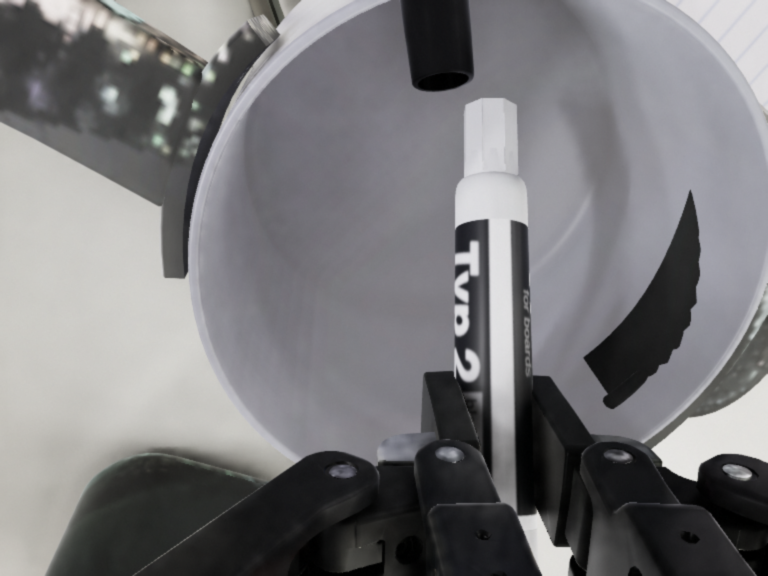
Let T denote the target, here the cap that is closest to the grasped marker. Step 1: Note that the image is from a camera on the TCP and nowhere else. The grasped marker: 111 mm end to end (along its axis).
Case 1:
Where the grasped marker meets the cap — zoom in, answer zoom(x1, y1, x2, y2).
zoom(330, 0, 620, 290)
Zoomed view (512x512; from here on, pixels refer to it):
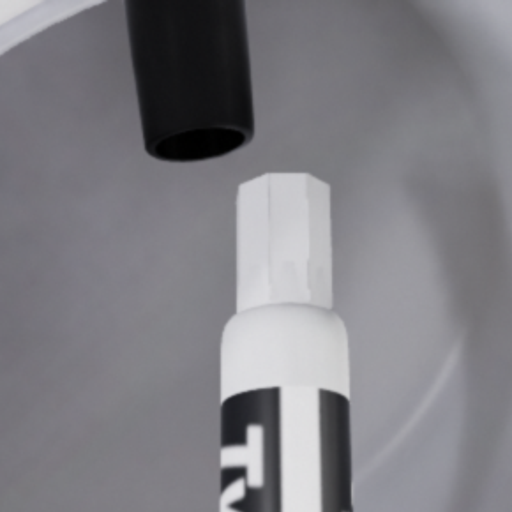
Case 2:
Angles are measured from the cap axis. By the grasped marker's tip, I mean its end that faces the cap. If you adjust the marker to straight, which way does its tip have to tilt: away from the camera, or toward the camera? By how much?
Toward the camera, 9.8 degrees
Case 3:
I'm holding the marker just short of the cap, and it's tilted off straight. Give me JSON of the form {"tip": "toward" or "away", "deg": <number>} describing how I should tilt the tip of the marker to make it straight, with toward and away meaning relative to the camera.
{"tip": "toward", "deg": 9.8}
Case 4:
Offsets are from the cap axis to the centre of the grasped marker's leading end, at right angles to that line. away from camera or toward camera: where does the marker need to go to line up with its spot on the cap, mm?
away from camera, 8.0 mm
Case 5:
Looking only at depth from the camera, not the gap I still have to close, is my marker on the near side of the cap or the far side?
It's on the near side.
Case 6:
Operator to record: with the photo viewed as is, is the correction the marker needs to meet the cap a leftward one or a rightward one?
Leftward
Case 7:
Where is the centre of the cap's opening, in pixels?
(199, 144)
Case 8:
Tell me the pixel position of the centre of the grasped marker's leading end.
(282, 193)
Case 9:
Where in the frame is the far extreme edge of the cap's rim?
(202, 158)
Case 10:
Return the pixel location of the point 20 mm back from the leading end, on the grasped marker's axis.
(284, 331)
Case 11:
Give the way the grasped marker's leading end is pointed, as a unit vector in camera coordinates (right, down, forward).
[0.02, -0.98, 0.21]
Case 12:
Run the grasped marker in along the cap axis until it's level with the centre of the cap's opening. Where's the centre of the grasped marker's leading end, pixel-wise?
(273, 113)
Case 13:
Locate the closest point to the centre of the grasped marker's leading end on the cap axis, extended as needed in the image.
(208, 219)
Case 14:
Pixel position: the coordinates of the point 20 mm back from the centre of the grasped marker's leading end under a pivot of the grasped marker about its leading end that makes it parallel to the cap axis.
(298, 336)
